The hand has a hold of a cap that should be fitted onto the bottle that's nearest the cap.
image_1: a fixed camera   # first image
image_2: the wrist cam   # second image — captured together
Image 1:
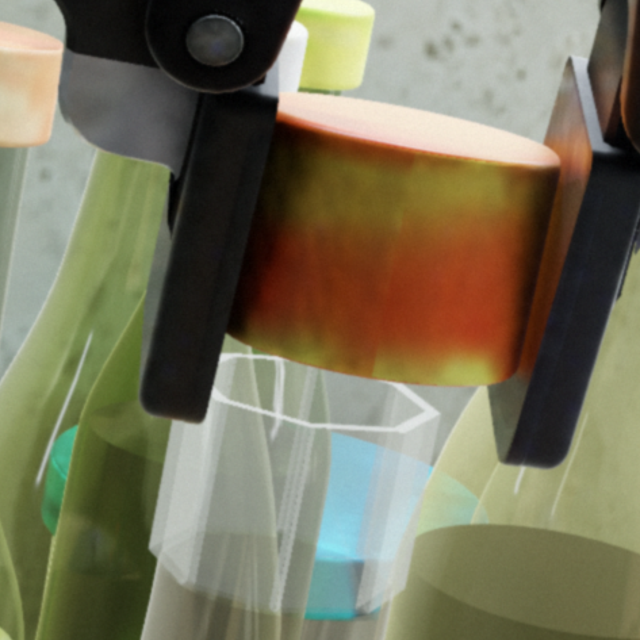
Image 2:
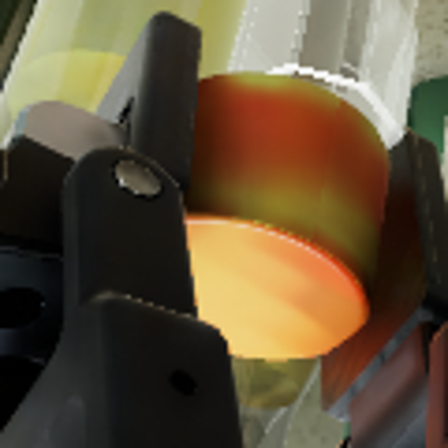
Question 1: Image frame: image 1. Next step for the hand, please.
Swing the cap's tail end 2 degrees toward the viewer, pivoting on its leading end. Shift the cap 0.4 cm to the left. Then push it straight on.
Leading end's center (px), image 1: [365, 346]
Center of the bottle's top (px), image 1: [312, 391]
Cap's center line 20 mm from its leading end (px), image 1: [402, 151]
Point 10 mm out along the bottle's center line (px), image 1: [331, 295]
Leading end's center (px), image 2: [272, 147]
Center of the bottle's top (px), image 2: [306, 131]
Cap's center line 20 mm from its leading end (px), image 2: [241, 276]
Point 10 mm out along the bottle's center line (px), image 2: [294, 189]
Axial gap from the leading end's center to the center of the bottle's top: 0.5 cm
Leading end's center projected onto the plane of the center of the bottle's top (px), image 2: [279, 116]
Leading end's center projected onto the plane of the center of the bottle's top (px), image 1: [355, 398]
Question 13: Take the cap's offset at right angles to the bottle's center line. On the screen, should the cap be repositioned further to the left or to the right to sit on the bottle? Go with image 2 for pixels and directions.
It should be repositioned further to the right.
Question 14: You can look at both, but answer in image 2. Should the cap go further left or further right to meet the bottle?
right
